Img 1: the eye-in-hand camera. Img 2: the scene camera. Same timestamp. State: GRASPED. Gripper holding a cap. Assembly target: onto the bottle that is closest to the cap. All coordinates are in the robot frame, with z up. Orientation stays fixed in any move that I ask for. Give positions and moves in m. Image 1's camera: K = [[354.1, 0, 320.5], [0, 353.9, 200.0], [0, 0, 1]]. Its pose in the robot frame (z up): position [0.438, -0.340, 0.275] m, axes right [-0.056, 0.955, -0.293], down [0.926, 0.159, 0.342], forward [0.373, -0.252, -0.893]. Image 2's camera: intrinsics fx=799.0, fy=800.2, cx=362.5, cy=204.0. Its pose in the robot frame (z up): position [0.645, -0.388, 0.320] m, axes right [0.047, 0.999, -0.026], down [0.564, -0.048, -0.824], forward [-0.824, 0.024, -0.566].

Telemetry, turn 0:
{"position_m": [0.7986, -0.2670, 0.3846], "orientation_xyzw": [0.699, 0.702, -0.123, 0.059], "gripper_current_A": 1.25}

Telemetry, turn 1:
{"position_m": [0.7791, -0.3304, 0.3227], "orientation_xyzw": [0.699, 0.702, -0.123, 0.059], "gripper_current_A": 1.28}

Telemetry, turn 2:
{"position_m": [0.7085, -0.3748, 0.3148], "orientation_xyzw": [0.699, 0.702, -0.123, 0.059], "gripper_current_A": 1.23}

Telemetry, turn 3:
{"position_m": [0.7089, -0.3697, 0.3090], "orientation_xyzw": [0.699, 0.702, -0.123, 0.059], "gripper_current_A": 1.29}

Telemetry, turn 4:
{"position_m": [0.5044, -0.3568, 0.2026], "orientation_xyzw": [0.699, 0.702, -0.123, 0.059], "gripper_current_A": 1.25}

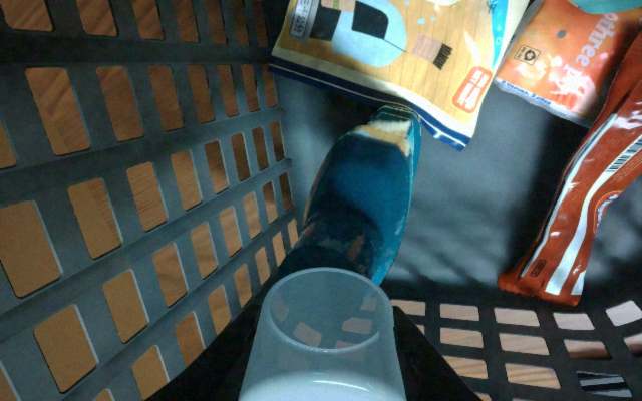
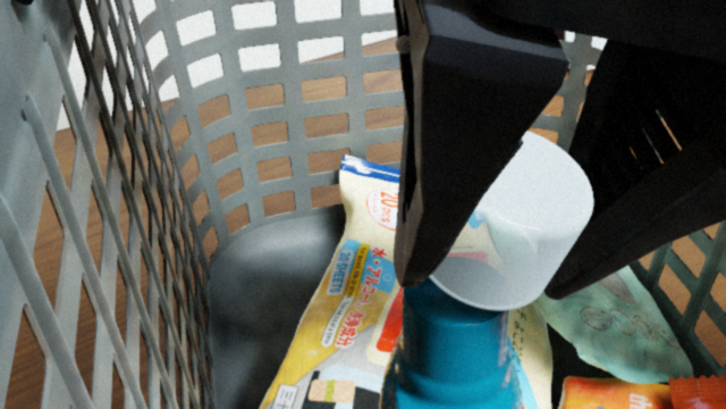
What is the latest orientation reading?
[0.699, 0.702, -0.123, 0.059]
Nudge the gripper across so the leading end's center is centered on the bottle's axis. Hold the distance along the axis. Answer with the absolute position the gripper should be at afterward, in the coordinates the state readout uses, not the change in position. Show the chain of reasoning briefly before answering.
Now at [0.5044, -0.3568, 0.2026]
Move by [0.0000, -0.0052, 0.0000]
x: 0.5044 + 0.0000 = 0.5044
y: -0.3568 - 0.0052 = -0.3620
z: 0.2026 + 0.0000 = 0.2026
=> [0.5044, -0.3620, 0.2026]
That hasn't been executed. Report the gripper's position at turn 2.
[0.7085, -0.3748, 0.3148]
